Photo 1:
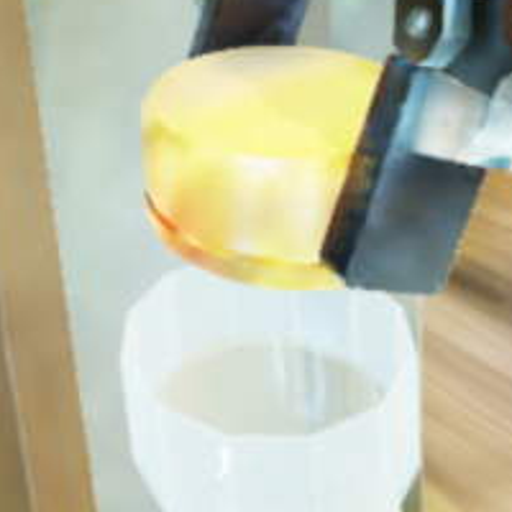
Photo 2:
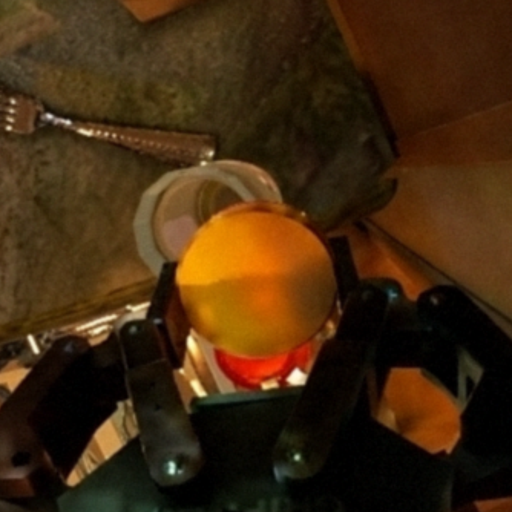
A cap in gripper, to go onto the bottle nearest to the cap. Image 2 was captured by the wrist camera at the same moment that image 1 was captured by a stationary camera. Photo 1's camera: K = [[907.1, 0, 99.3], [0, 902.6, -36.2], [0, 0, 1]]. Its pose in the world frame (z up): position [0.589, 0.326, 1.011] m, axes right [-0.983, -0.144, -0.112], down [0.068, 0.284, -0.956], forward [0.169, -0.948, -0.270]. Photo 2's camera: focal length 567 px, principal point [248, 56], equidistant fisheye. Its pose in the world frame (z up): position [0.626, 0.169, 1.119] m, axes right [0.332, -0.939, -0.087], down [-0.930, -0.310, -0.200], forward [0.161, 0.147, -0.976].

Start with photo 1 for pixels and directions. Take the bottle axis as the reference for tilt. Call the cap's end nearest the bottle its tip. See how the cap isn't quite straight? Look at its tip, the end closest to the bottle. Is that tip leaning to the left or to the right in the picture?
Left
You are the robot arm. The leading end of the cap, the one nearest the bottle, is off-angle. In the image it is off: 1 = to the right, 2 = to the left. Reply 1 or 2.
2
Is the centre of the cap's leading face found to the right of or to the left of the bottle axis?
Right
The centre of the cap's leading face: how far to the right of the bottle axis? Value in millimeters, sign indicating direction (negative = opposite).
5.3
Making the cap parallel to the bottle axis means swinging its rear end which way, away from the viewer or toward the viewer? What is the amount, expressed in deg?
1.0° toward
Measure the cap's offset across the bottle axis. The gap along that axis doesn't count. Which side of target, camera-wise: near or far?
Far.
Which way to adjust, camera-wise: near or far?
Near.
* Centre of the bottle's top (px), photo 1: [263, 332]
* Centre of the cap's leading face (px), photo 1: [284, 208]
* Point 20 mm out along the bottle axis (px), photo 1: [255, 226]
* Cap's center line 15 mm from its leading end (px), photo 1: [282, 137]
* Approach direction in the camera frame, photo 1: [0.11, 0.96, 0.27]
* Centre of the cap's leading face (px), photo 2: [259, 271]
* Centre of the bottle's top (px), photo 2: [194, 230]
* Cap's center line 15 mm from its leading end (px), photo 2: [256, 281]
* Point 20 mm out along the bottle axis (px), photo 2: [184, 235]
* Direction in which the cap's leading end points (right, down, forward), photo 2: [0.08, 0.16, 0.98]
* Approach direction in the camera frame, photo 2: [0.09, 0.20, 0.98]
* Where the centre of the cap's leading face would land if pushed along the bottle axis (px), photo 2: [260, 268]
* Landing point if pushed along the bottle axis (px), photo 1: [286, 236]
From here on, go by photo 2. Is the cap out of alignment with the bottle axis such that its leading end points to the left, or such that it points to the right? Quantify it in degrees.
0.3° left
